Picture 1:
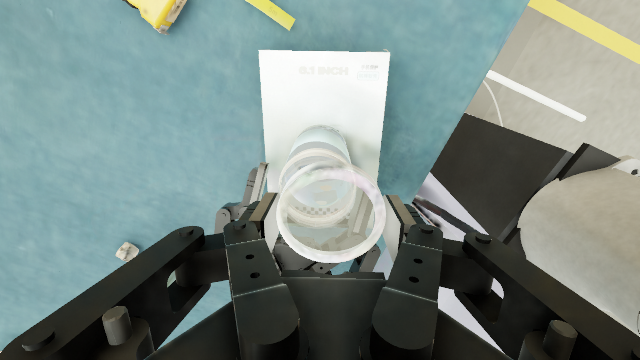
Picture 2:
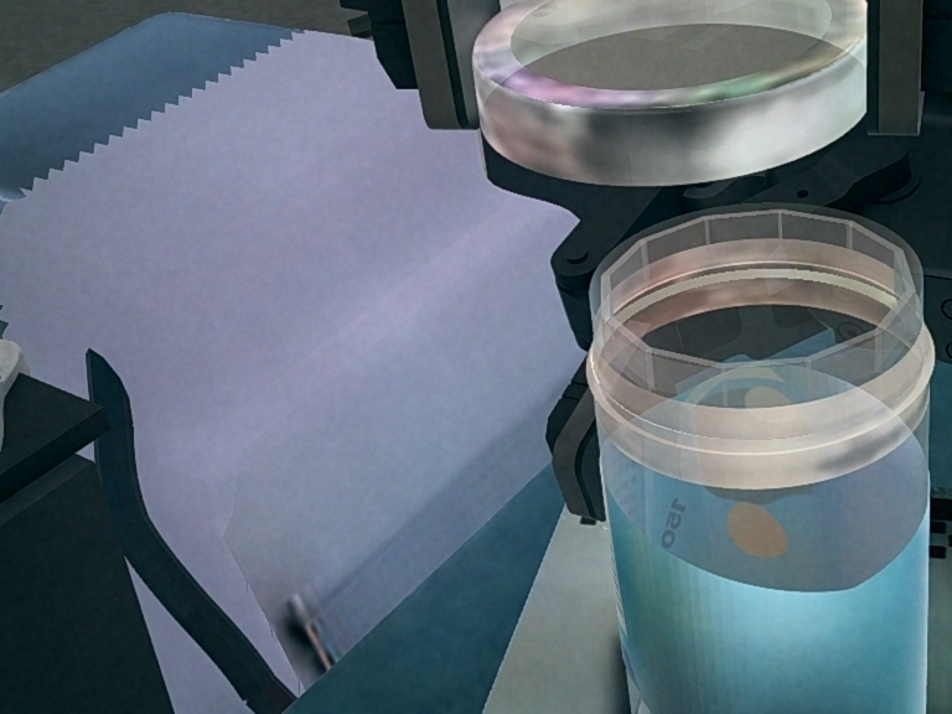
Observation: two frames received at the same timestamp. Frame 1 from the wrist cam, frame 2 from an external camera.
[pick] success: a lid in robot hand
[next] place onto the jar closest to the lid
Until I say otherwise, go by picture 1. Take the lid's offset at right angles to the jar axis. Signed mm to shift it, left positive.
8.5 mm
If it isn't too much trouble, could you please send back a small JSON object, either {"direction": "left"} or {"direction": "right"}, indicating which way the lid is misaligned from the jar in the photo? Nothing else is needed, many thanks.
{"direction": "right"}
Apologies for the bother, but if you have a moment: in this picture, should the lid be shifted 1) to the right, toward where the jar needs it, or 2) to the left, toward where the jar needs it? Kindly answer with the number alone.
2
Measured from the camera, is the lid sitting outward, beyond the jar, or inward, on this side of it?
Inward
